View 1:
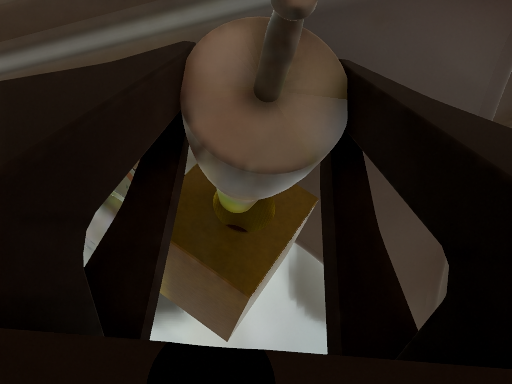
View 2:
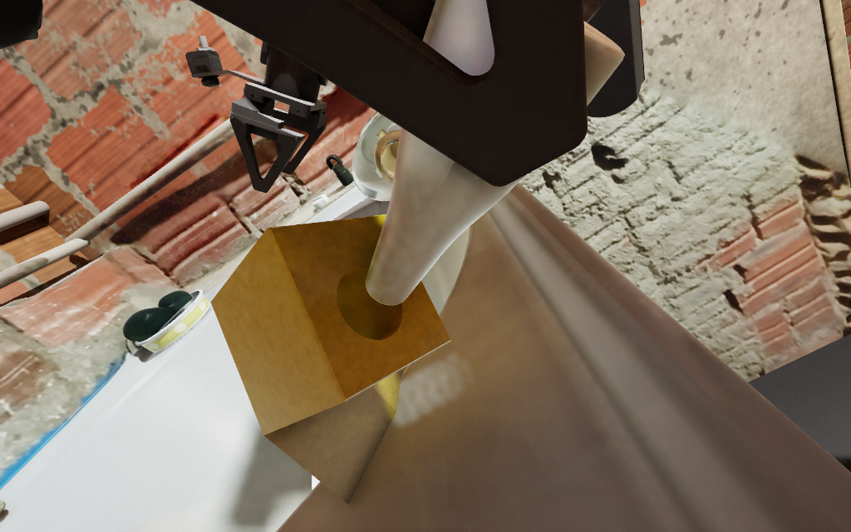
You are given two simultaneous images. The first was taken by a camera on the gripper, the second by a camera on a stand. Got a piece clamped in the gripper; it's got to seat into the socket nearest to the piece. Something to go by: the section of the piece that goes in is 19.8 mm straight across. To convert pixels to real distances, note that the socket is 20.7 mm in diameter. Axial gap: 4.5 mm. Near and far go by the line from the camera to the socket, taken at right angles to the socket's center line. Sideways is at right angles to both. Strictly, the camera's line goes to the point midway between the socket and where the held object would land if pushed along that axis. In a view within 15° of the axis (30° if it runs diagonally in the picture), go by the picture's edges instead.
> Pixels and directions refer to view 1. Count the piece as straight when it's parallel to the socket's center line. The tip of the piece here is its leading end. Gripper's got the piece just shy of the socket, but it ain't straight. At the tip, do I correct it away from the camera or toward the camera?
Toward
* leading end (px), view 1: (237, 195)
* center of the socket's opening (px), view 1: (244, 204)
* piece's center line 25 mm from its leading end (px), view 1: (243, 171)
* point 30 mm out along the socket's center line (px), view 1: (263, 147)
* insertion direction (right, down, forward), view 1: [-0.19, 0.55, 0.82]
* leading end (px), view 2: (386, 288)
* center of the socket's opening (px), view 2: (371, 302)
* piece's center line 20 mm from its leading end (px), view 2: (415, 234)
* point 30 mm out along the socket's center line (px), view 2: (447, 250)
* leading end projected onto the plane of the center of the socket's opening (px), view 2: (376, 294)
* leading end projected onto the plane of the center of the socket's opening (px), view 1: (234, 202)
